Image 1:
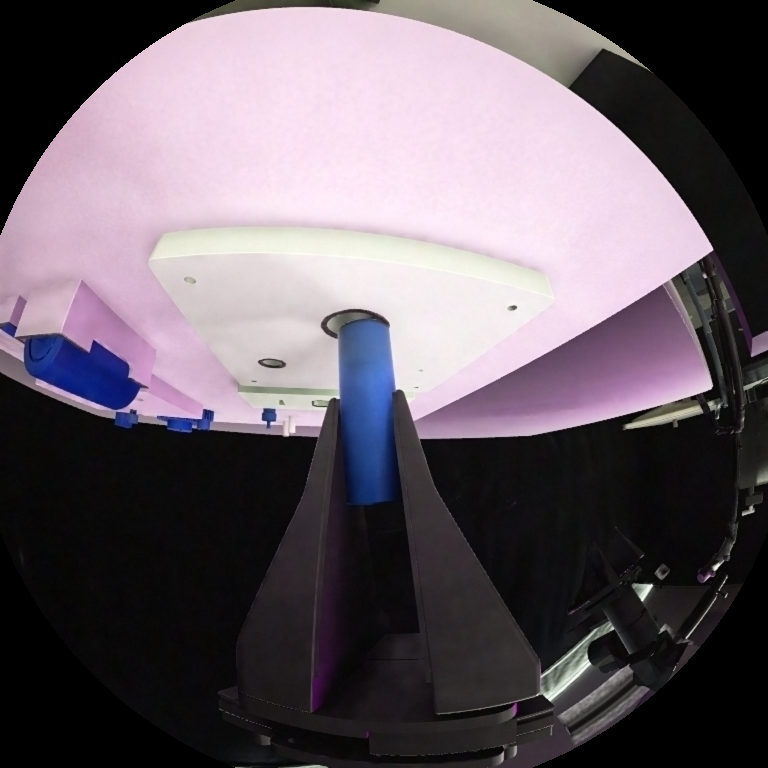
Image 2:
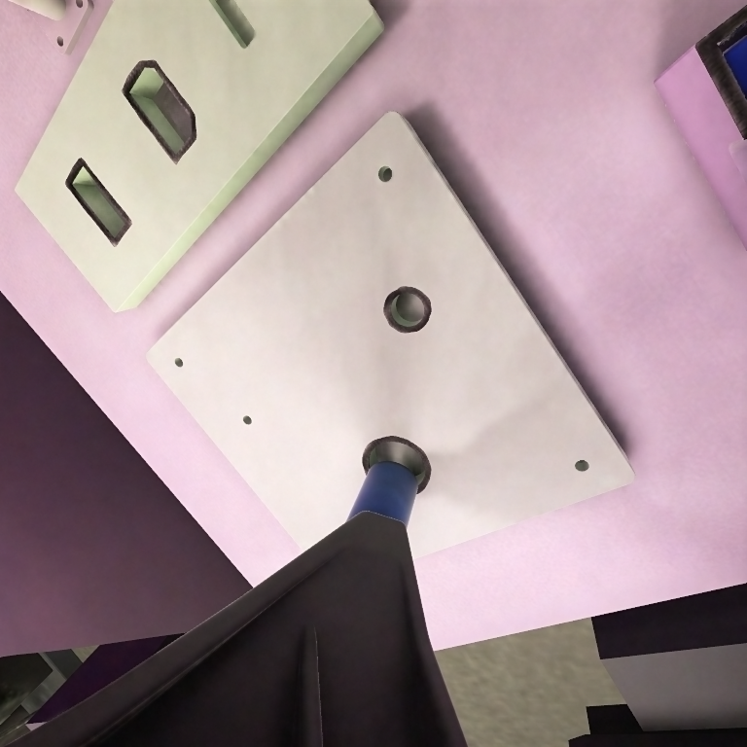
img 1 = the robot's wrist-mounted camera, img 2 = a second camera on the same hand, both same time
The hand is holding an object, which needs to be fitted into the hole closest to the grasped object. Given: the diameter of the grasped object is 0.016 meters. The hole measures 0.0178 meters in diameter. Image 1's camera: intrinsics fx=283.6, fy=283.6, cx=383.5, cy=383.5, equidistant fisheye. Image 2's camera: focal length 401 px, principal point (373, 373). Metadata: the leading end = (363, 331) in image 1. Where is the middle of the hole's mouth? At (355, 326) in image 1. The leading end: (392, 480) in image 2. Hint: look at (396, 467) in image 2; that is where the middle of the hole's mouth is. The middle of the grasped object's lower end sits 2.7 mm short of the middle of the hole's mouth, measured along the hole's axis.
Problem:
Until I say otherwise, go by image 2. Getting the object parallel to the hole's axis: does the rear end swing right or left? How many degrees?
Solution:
2° left
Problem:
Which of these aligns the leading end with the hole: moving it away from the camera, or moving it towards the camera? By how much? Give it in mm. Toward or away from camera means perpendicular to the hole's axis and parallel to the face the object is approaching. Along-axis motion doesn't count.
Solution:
3.2 mm towards
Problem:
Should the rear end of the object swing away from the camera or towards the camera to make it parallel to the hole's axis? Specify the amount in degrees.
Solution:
5° towards
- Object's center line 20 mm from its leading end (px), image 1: (367, 393)
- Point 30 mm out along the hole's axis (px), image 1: (354, 421)
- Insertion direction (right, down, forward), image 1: [-0.03, -0.96, 0.28]
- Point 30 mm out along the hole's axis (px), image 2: (366, 536)
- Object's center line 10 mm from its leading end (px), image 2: (384, 504)
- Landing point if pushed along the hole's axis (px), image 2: (394, 475)
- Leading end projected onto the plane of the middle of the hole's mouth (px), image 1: (363, 324)
